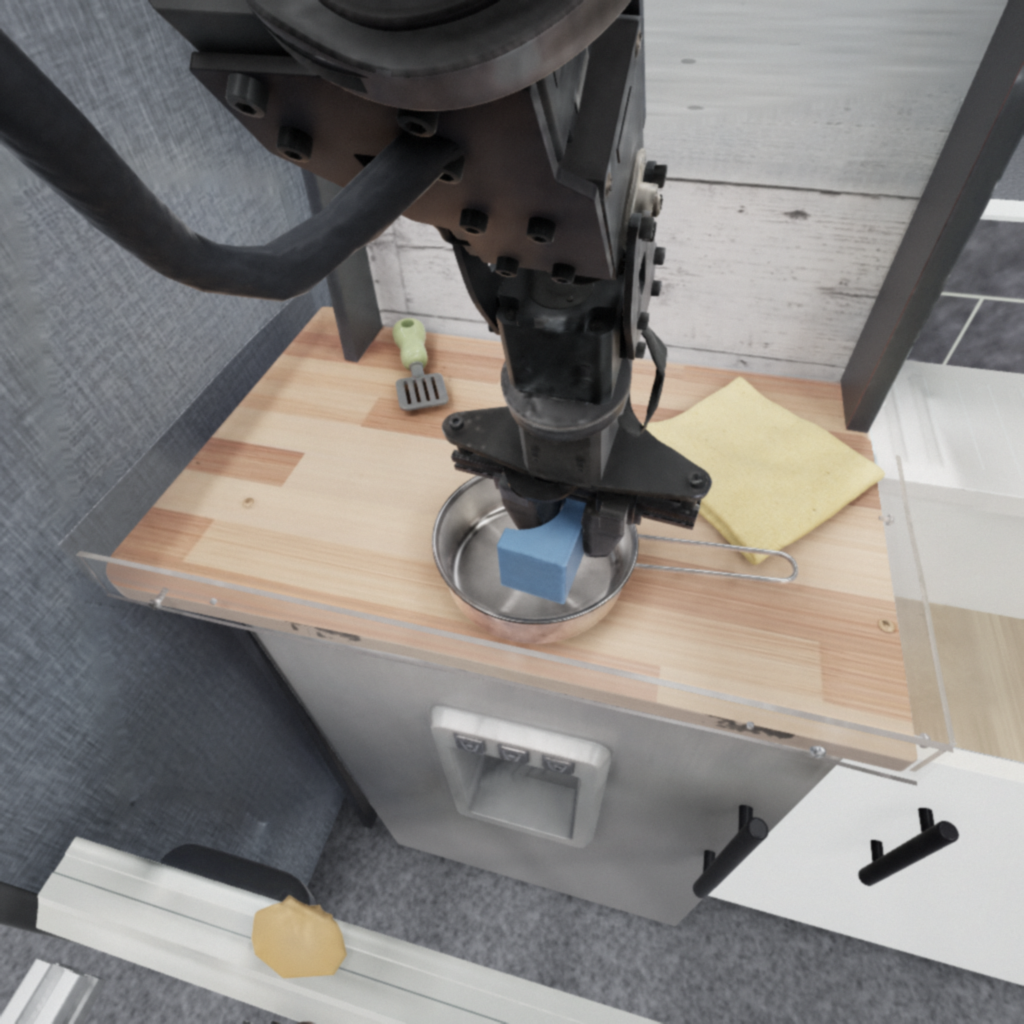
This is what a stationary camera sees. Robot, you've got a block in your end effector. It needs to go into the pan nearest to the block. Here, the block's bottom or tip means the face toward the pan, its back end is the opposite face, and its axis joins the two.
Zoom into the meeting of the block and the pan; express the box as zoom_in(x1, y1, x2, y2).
zoom_in(230, 290, 700, 760)
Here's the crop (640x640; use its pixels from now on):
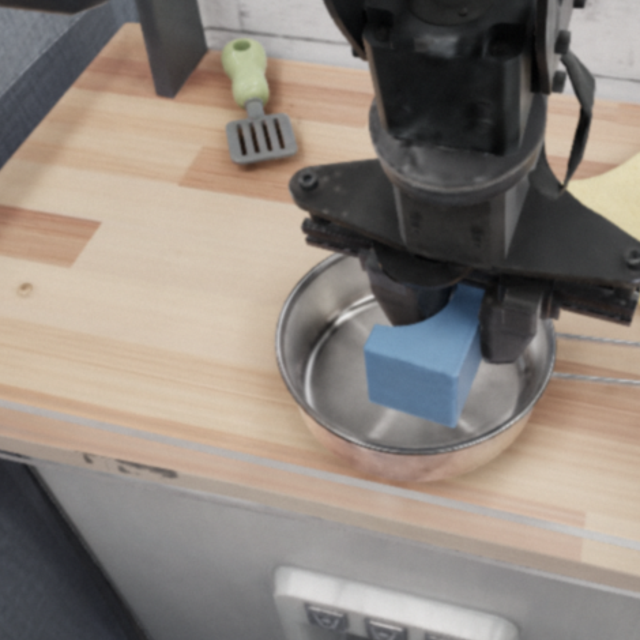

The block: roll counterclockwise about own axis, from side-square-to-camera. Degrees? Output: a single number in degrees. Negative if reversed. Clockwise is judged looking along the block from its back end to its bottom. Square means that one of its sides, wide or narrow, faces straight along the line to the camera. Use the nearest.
-18

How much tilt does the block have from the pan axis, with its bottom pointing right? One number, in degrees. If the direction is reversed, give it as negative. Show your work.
Bottom at (441, 343)
20 mm back along its center line: (442, 306)
If it were straight, that would be at (442, 304)
The difference has a component of 0.2 px left
At about 3.1 px/mm, that's 0.2 / 3.1 = 0.1 mm
Its back end leans asin(0.1 / 20) = 0° that way
Answer: 0

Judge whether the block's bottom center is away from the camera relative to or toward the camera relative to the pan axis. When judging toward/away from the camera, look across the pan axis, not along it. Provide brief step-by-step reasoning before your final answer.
Bottom at (441, 343), pan at (414, 331)
Gap along the axis ≈ 4.1 mm
Pushed straight in, it lands at (441, 350)
Its miss has a component of 18.7 px toward the camera
Scale that way ≈ 2.24 px/mm
Offset = 18.7 / 2.24 = 8.3 mm
Answer: Toward
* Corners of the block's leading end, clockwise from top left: (430, 268), (509, 289), (455, 429), (367, 402)
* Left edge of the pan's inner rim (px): (280, 330)
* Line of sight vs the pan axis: 39°
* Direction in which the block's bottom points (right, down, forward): [0.04, 0.63, 0.78]
